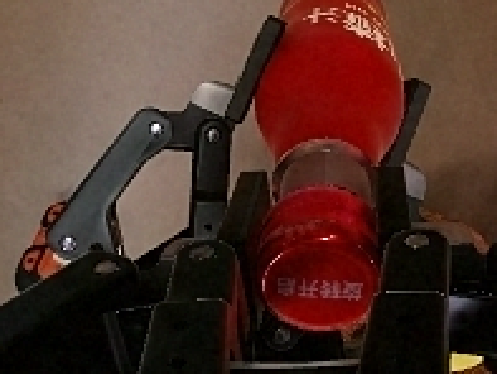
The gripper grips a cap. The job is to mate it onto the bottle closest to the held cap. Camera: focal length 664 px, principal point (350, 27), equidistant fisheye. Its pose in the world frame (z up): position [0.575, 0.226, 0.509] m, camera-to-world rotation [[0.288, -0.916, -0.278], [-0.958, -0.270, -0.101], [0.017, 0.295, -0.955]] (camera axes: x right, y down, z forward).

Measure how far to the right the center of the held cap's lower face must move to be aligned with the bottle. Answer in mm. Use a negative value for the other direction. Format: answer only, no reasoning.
0
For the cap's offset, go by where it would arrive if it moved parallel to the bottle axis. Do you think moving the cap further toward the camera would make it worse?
Yes
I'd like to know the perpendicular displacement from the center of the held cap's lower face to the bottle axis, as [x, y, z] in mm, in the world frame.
[-1.5, -0.9, 0.0]
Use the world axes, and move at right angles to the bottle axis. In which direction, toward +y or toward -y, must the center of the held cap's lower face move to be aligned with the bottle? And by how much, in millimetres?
1 mm -y
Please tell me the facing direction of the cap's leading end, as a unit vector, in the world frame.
[0.00, 0.00, -1.00]
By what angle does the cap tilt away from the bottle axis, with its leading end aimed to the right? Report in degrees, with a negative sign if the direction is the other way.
0
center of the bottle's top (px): (324, 225)
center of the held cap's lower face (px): (321, 236)
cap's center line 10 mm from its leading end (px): (320, 262)
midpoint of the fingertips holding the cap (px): (325, 208)
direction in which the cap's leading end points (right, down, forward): [-0.01, -0.29, 0.96]
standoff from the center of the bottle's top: 7 mm
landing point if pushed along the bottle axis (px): (322, 219)
